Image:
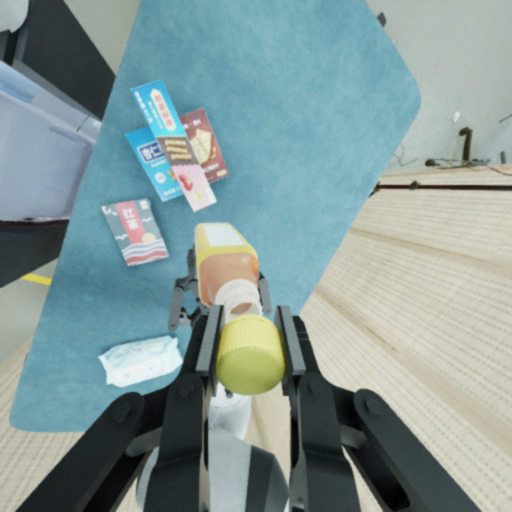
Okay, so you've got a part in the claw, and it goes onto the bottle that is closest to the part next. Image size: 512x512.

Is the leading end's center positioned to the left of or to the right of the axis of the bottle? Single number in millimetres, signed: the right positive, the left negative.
-1.3
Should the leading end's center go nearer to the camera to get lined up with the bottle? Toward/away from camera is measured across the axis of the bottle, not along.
no
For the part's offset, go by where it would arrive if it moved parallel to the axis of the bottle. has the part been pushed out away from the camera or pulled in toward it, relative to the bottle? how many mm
pulled in toward the camera, 5.0 mm
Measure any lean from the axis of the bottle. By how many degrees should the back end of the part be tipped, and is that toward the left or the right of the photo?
14°, toward the right.
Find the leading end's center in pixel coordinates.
(250, 337)
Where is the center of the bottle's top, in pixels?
(244, 316)
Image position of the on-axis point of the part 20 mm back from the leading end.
(250, 370)
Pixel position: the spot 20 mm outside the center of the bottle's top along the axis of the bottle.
(253, 338)
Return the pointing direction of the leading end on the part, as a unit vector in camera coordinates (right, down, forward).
[-0.04, -0.33, 0.94]
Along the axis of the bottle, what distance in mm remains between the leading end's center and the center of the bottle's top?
23.3 mm
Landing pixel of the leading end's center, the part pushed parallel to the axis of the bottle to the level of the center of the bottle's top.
(240, 311)
